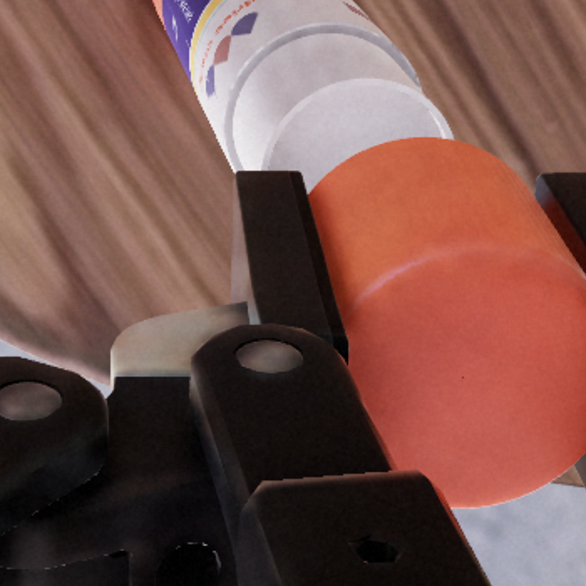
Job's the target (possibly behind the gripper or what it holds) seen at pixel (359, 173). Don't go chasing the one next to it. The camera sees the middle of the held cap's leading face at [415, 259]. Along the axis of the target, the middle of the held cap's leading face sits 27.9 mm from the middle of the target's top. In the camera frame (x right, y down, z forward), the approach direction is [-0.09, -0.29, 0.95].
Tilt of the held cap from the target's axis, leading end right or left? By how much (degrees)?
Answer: right, 4°

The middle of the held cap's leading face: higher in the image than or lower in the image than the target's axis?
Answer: higher

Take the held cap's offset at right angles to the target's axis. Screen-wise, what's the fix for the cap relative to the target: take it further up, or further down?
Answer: Take it further down on the screen.

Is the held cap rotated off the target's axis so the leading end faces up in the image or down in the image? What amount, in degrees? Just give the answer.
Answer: up, 1°
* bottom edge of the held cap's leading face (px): [407, 376]
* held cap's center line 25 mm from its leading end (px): [471, 380]
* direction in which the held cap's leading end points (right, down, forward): [-0.01, -0.32, 0.95]
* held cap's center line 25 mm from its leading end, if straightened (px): [493, 373]
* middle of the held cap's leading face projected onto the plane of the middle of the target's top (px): [350, 164]
